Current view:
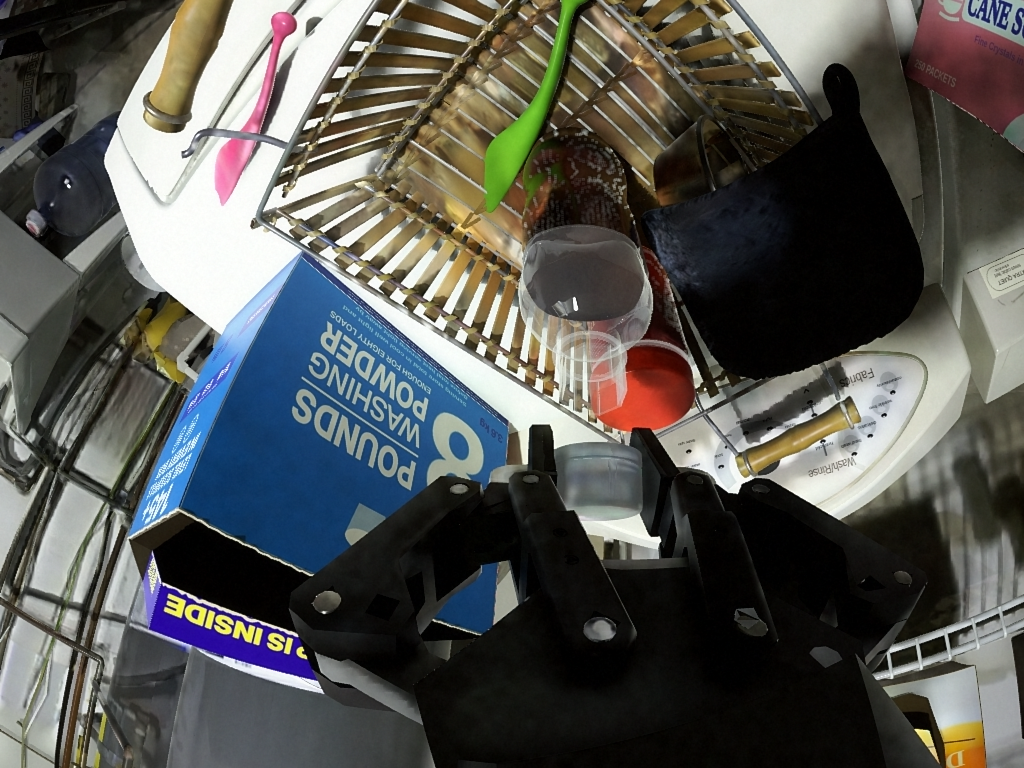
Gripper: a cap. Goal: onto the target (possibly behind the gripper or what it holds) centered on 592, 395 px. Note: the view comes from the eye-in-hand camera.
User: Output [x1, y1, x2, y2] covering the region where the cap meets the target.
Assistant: [520, 270, 770, 520]
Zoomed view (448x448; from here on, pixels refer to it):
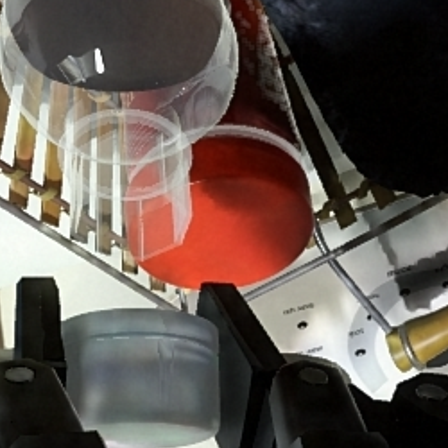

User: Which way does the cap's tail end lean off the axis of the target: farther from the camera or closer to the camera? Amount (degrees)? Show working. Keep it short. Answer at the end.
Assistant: If it were straight, the cap would be seen about 59° from end-on
It's seen about 73° from end-on
Its tail end leans 73 - 59 = 14° farther from the camera, so its leading end points closer to the camera
=> 14° farther

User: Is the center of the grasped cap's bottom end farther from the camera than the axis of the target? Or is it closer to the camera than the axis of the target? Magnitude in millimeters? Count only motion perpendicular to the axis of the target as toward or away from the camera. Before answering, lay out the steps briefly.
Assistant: Leading end at (134, 334), target at (129, 225)
Gap along the axis ≈ 31.3 mm
Pushed straight on, it lands at (130, 203)
Its miss has a component of 21.5 px closer to the camera
Scale that way ≈ 3.02 px/mm
Offset = 21.5 / 3.02 = 7.1 mm
=> 7.1 mm closer

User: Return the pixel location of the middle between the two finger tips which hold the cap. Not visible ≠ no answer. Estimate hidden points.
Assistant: (122, 319)

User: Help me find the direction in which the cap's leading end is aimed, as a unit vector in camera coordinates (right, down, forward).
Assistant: [0.05, -0.90, 0.43]

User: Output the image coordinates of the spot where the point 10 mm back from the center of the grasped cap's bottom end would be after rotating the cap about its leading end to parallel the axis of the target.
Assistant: (134, 382)
